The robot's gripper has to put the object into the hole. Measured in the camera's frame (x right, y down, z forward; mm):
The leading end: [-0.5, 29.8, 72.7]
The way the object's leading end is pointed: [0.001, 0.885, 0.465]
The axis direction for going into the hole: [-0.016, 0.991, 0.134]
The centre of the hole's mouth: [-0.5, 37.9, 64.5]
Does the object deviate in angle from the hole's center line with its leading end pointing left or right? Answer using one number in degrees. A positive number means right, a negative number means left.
1

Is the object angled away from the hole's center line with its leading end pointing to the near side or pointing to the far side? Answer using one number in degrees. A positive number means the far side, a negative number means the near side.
20

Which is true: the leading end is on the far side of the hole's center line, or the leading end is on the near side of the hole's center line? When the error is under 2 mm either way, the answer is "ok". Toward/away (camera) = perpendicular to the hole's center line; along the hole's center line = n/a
far side
